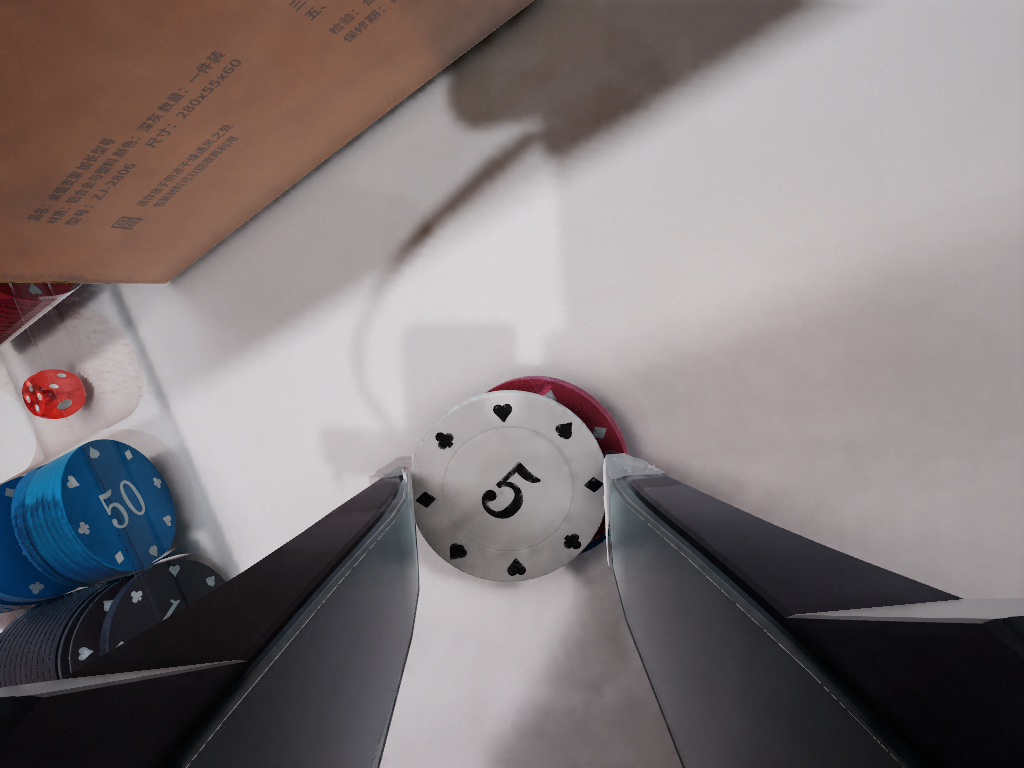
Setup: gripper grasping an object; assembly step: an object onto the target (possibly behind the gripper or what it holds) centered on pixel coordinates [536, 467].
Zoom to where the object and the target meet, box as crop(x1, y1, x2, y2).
crop(400, 310, 740, 650)
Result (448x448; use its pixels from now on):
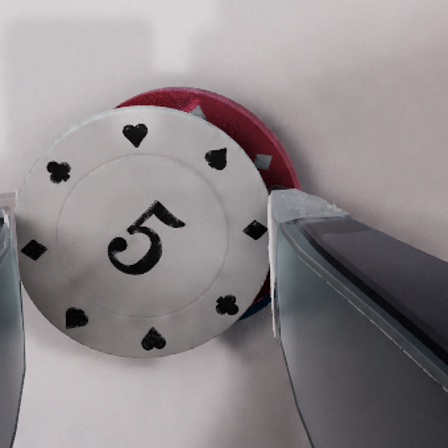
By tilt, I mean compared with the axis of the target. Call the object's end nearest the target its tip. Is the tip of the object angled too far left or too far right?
Too far left
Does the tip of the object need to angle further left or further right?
Further right
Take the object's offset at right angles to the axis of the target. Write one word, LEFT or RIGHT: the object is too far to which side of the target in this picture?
LEFT
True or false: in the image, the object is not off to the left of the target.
False
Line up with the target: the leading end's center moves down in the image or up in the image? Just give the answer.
Up
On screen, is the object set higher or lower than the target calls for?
lower
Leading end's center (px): (143, 231)
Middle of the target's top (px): (180, 207)
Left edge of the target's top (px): (72, 191)
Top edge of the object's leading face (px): (143, 104)
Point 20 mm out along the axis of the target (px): (131, 255)
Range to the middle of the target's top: 11.5 cm
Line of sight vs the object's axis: 21.4 degrees
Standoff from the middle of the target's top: 9.8 mm
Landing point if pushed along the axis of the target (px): (166, 209)
